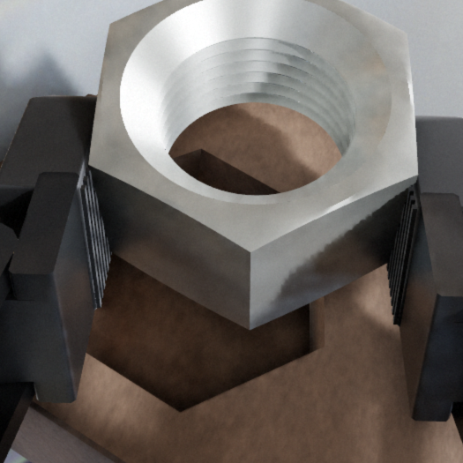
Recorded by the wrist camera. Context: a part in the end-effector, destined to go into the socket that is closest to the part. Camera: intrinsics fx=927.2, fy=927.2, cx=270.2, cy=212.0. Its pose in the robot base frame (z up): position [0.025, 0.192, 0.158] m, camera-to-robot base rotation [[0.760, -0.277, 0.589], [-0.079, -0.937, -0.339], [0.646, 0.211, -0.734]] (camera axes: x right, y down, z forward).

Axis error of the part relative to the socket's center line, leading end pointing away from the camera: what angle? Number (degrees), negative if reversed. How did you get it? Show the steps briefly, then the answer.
Leading end at (254, 190)
10 mm back along its center line: (255, 141)
If it were straight, that would be at (264, 137)
The difference has a component of 4.8 px nearer to the camera
At about 6.73 px/mm, that's 4.8 / 6.73 = 0.7 mm
Its rear end leans asin(0.7 / 10) = 4° that way, so its leading end points further from the camera
So: 4
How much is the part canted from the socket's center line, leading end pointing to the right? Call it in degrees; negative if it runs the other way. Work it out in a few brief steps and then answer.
Leading end at (254, 190)
10 mm back along its center line: (255, 141)
If it were straight, that would be at (264, 137)
The difference has a component of 8.3 px to the left
At about 8.84 px/mm, that's 8.3 / 8.84 = 0.9 mm
Its rear end leans asin(0.9 / 10) = 5° that way, so its leading end points to the right
So: 5
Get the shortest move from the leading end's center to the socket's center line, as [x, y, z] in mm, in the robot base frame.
[-8.8, -2.1, -0.5]
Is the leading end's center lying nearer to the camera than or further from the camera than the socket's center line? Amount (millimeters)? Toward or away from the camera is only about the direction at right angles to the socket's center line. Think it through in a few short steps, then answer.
Leading end at (254, 190), socket at (191, 267)
Gap along the axis ≈ 9.2 mm
Pushed straight in, it lands at (246, 232)
Its miss has a component of 42.2 px further from the camera
Scale that way ≈ 6.53 px/mm
Offset = 42.2 / 6.53 = 6.5 mm
So: further, 6.5 mm
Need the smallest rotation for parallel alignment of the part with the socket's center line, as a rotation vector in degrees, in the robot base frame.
[0, 4, -6]
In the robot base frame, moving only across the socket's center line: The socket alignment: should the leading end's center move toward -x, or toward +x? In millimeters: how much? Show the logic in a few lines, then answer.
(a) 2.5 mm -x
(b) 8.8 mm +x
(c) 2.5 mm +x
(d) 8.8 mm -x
Move to the right ≈ -6.3 mm, along [0.74, -0.23, 0.63]
Move further from the camera ≈ -6.5 mm, along [0.64, 0.54, -0.55]
x: -6.3 × 0.74 + -6.5 × 0.64 = -8.8 mm
So: d
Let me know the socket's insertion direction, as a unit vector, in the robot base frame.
[0.22, -0.81, -0.55]
